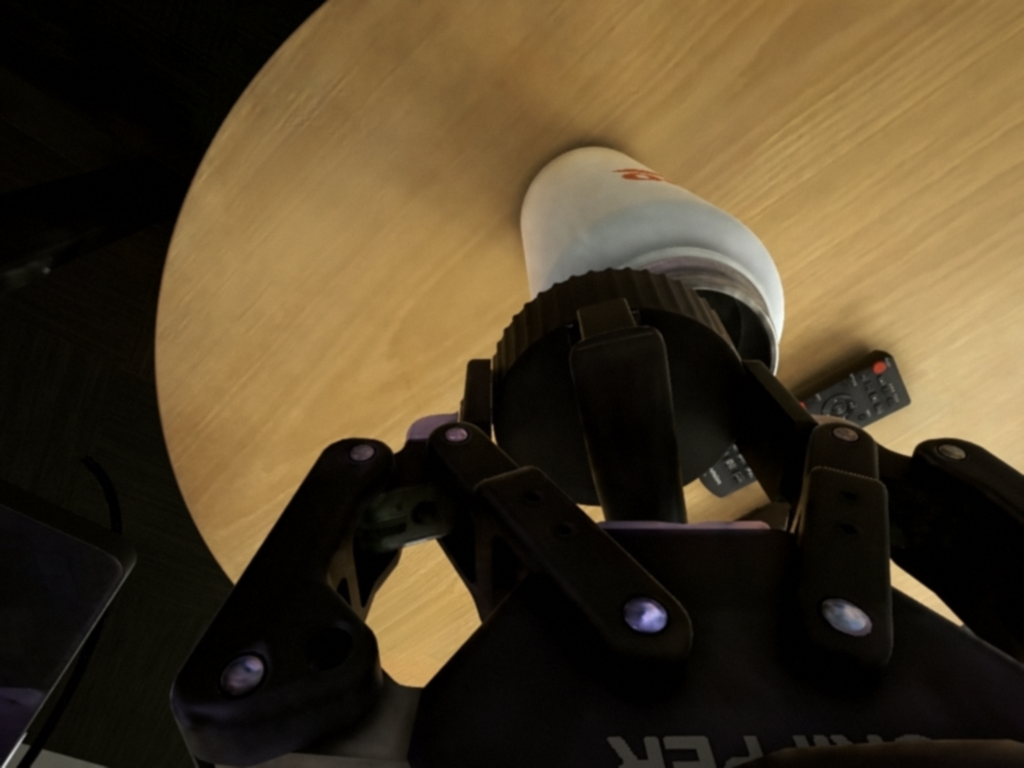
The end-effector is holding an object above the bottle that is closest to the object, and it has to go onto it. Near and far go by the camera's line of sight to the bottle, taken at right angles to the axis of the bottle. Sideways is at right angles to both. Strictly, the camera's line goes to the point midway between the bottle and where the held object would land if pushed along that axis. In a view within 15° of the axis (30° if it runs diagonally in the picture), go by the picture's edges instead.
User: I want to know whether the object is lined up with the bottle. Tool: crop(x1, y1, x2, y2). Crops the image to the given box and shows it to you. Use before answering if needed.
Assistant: crop(390, 40, 950, 600)
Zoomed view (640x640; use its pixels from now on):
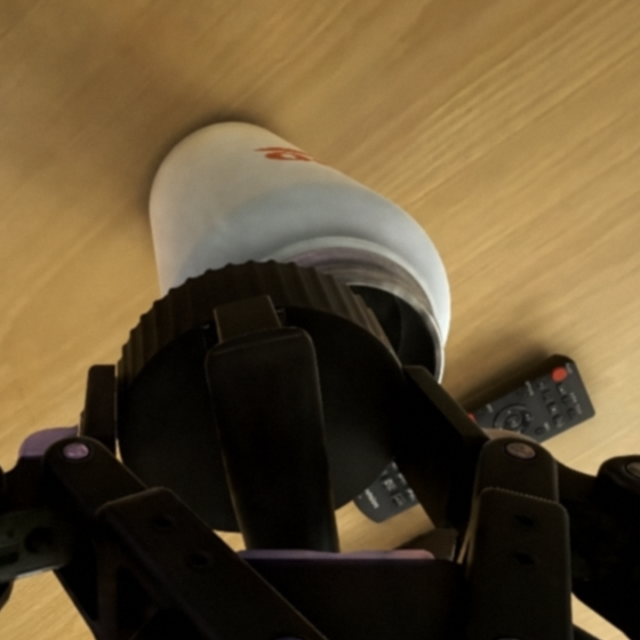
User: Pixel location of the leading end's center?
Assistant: [248, 382]
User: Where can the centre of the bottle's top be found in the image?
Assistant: [339, 378]
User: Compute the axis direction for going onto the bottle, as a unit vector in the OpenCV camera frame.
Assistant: [-0.02, -0.46, 0.89]
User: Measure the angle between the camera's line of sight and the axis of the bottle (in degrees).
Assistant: 31°
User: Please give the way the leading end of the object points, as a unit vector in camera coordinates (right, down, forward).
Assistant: [-0.02, -0.59, 0.80]
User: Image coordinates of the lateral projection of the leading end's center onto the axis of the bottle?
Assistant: [350, 395]
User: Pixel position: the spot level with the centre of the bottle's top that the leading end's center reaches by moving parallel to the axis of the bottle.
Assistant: [242, 365]
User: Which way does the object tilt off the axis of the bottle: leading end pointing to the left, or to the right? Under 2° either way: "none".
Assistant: Right
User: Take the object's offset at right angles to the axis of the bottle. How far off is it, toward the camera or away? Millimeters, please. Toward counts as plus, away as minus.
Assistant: +17 mm
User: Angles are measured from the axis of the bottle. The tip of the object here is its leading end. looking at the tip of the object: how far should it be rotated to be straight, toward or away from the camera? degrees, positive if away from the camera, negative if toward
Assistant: +8°
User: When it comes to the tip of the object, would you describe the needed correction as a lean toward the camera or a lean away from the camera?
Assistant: Away
